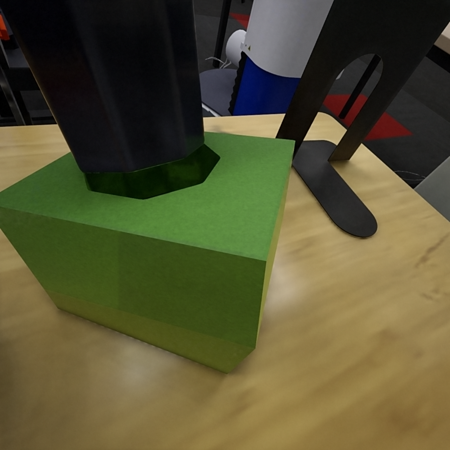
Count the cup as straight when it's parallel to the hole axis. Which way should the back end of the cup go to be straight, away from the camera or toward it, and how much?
Toward the camera, 10 degrees.

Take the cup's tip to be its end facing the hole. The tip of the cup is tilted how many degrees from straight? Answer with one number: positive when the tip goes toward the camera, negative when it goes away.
+10°

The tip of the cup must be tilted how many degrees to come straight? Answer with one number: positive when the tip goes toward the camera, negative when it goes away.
-10°

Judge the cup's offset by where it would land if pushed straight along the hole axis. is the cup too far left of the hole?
yes

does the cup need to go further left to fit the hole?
no

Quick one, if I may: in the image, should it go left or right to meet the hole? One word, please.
right

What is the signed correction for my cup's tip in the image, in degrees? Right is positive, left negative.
-3°
